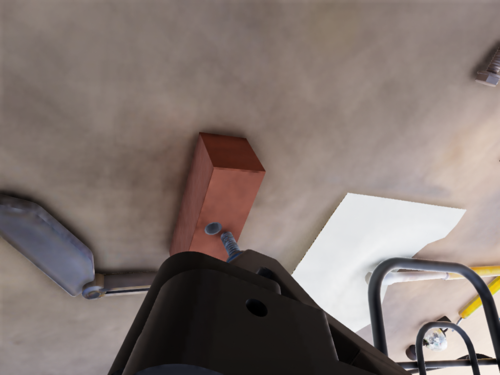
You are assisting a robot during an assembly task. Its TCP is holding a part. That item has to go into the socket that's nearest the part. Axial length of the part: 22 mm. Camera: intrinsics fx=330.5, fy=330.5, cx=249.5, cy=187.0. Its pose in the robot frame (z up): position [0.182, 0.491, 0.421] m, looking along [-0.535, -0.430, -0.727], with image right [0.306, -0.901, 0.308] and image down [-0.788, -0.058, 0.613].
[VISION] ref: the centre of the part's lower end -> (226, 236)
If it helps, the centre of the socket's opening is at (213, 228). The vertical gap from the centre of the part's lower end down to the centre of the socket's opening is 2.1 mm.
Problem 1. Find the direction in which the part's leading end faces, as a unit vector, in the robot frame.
[-0.13, 0.01, -0.99]
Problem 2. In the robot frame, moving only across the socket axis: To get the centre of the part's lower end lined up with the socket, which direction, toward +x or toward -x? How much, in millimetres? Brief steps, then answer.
Move to the right ≈ -4.5 mm, along [0.47, -0.88, 0.00]
Move further from the camera ≈ -5.8 mm, along [-0.88, -0.47, 0.00]
x: -4.5 × 0.47 + -5.8 × -0.88 = 3.0 mm
Final answer: +x, 3.0 mm
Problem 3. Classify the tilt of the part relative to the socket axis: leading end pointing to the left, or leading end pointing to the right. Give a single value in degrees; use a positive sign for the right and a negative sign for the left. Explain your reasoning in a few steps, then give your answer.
Leading end at (226, 236)
10 mm back along its center line: (233, 250)
If it were straight, that would be at (232, 252)
The difference has a component of 1.7 px to the right
At about 2.28 px/mm, that's 1.7 / 2.28 = 0.7 mm
Its rear end leans asin(0.7 / 10) = 4° that way, so its leading end points to the left
Final answer: -4
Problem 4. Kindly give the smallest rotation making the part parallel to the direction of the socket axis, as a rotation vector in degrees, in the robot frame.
[-1, -8, 0]
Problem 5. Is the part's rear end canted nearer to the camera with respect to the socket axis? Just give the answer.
yes
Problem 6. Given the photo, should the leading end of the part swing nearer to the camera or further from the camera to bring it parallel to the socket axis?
nearer
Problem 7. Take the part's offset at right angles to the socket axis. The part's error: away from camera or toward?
Away from the camera.
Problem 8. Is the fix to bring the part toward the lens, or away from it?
Toward the lens, 5.8 mm.
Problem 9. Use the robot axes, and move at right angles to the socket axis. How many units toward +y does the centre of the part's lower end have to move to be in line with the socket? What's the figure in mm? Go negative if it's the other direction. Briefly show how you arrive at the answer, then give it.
Move to the right ≈ -4.5 mm, along [0.47, -0.88, 0.00]
Move further from the camera ≈ -5.8 mm, along [-0.88, -0.47, 0.00]
y: -4.5 × -0.88 + -5.8 × -0.47 = 6.7 mm
Final answer: 6.7
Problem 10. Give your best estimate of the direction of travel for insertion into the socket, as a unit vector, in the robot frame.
[0.00, 0.00, -1.00]
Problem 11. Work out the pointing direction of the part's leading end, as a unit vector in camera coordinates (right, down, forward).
[-0.36, -0.50, 0.79]
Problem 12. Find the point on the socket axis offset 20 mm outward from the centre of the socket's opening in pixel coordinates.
(224, 262)
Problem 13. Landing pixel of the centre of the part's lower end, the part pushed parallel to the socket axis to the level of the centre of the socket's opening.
(225, 233)
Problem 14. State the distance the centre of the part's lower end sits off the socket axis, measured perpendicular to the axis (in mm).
7.4 mm
